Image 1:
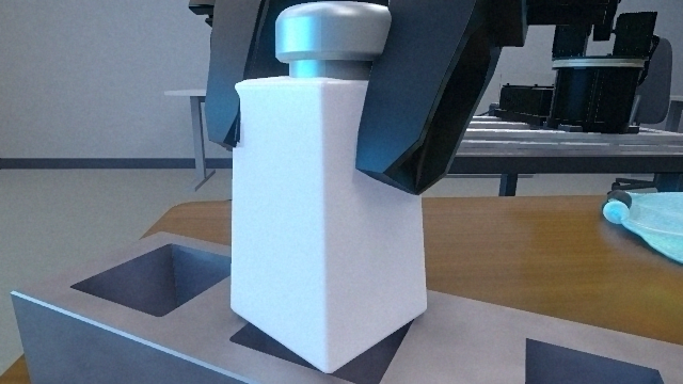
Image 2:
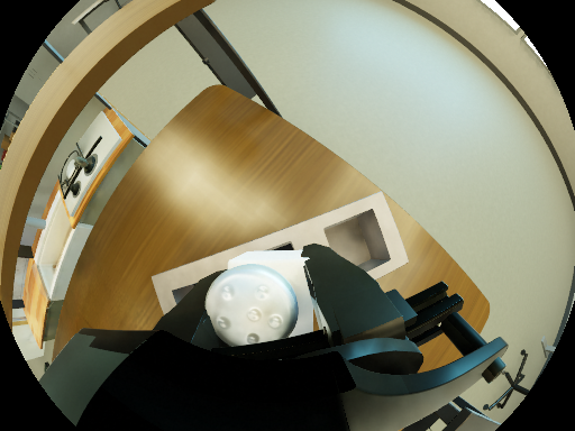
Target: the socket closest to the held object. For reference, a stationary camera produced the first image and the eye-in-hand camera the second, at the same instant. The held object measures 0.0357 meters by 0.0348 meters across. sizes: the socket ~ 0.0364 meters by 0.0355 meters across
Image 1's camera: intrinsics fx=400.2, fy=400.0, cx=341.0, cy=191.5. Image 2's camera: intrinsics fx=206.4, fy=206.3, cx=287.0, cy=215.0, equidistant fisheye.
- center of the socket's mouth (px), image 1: (333, 319)
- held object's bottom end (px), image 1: (329, 310)
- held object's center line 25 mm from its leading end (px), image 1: (330, 215)
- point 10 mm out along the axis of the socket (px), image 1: (334, 282)
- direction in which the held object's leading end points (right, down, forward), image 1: [-0.01, 0.97, 0.25]
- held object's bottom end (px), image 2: (276, 280)
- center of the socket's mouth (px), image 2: (272, 279)
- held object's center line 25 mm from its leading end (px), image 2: (273, 288)
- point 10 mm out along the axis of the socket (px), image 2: (271, 281)
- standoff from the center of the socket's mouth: 1.2 mm
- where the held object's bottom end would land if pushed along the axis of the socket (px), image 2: (276, 280)
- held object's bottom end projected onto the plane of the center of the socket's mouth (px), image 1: (329, 315)

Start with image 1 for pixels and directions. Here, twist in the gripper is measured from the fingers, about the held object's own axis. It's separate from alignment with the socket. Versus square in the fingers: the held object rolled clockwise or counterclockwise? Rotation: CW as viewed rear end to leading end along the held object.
clockwise

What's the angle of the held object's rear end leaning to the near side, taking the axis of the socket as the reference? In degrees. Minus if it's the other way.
-1

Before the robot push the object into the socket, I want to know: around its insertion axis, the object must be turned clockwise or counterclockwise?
Counterclockwise

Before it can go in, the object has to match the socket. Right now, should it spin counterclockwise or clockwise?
counterclockwise

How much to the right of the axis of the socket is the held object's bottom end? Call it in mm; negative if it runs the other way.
-1.1

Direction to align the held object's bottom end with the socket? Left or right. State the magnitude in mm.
1.1 mm right

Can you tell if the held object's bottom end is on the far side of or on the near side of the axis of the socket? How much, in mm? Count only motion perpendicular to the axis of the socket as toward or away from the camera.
1.9 mm to the far side

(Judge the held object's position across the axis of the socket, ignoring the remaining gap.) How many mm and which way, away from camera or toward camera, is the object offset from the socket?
1.9 mm away from the camera.
